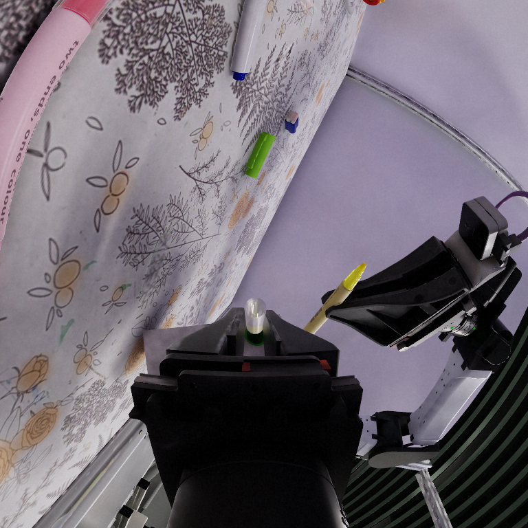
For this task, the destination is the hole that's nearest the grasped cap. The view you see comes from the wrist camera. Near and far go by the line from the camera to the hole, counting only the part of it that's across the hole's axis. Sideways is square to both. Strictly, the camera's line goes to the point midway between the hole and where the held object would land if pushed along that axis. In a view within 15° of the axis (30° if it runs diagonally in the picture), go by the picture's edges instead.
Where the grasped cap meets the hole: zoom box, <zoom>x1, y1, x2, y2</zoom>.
<zoom>200, 270, 300, 370</zoom>
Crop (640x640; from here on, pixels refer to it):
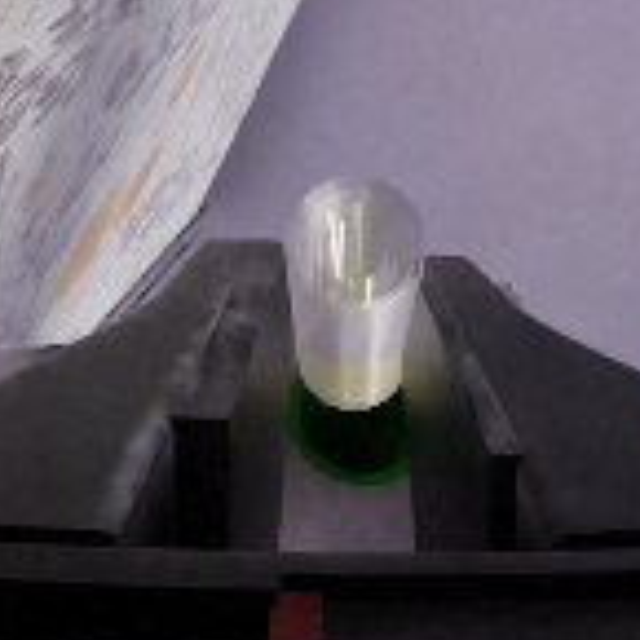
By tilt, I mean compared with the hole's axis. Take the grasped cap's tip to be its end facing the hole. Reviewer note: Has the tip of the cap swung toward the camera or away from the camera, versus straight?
The tip has swung 17° away from the camera.
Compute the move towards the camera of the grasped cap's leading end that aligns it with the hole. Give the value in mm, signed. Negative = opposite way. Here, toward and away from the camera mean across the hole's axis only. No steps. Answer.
1
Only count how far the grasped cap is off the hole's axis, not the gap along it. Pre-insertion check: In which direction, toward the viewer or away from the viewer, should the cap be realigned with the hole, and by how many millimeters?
Toward the viewer, 1 mm
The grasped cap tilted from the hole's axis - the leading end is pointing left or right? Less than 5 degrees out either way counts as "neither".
right
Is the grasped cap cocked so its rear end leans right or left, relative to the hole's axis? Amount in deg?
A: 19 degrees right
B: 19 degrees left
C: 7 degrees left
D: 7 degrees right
C
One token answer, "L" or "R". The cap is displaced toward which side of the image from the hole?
L
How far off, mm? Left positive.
4 mm
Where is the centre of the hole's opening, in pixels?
(358, 418)
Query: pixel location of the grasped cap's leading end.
(352, 358)
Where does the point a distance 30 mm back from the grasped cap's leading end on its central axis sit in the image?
(354, 272)
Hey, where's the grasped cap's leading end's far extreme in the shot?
(377, 313)
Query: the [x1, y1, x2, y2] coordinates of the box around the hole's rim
[298, 364, 416, 473]
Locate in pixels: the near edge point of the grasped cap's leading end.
(327, 404)
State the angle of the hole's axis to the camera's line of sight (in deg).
30 degrees
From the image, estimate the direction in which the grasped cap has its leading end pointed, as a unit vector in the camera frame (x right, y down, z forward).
[-0.04, 0.49, 0.87]
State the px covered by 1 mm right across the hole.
8.5
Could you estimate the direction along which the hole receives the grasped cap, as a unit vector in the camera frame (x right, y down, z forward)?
[-0.29, 0.64, 0.72]
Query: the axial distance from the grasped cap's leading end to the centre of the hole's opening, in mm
10 mm
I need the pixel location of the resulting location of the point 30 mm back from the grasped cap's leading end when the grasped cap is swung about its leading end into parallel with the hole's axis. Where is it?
(431, 222)
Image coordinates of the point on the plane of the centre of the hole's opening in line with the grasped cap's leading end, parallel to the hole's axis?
(331, 394)
